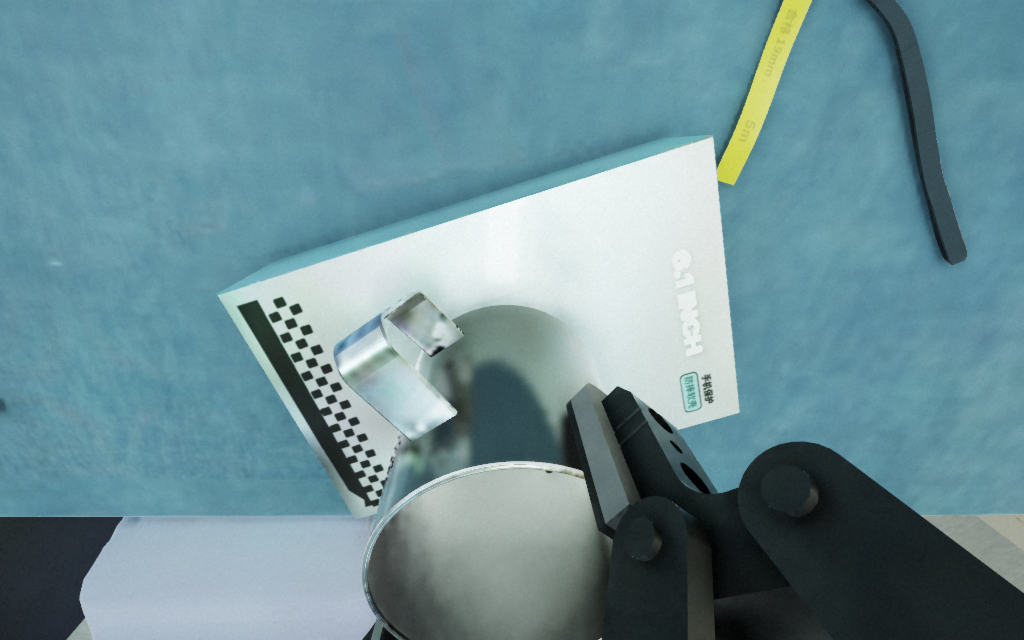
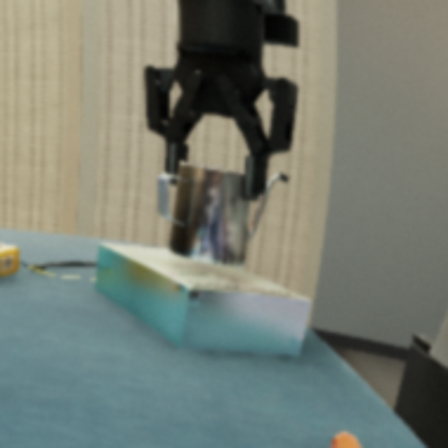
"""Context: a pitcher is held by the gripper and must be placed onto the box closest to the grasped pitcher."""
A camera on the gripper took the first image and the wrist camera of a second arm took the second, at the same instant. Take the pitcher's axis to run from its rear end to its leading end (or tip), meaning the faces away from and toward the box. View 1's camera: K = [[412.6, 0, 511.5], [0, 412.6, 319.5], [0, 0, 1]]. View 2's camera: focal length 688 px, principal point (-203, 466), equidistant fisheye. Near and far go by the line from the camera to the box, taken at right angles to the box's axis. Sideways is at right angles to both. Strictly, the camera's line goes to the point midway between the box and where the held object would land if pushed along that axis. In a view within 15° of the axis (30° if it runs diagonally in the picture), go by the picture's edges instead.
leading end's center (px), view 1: (505, 387)
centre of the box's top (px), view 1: (504, 359)
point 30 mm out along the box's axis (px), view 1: (508, 401)
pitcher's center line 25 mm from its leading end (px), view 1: (507, 427)
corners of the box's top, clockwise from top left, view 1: (213, 294), (714, 133), (742, 413), (354, 521)
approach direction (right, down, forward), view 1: [-0.06, -0.38, 0.92]
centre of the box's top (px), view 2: (197, 267)
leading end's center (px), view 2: (206, 257)
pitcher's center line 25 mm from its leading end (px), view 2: (209, 229)
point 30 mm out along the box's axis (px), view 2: (201, 233)
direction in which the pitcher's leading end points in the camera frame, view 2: [0.03, 0.88, 0.47]
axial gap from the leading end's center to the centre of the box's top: 9.9 mm
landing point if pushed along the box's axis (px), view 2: (205, 268)
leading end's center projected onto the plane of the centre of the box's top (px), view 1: (504, 374)
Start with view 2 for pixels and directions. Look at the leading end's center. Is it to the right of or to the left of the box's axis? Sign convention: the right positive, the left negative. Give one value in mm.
6.7
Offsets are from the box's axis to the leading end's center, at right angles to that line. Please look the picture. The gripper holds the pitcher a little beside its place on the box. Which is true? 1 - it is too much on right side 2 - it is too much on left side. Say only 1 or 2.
1
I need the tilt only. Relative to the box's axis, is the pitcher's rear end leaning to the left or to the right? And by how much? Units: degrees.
1° right
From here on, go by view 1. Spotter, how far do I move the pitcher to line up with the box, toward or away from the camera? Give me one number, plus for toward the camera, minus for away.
+6.8 mm
